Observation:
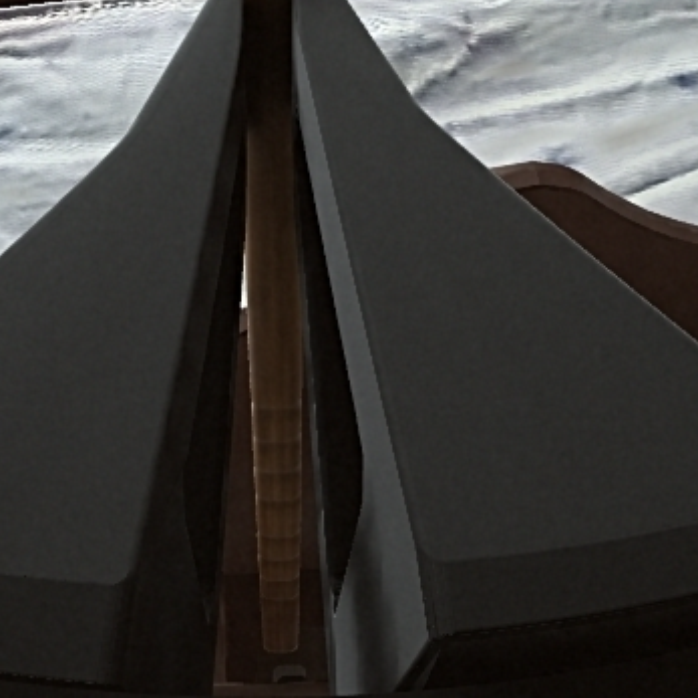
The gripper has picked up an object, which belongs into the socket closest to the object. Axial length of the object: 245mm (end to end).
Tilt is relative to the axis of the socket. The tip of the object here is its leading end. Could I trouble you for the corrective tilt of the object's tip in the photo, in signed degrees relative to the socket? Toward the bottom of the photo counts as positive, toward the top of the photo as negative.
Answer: -8°
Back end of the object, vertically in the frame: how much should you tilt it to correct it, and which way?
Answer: 8°, down
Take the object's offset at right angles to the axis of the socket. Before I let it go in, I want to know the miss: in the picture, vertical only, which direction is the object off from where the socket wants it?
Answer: Down
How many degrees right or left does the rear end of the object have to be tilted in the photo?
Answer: 4° left.
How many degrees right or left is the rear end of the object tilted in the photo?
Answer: 4° right.
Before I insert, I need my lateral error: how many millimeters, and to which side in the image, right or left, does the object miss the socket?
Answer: 1.4 mm, right
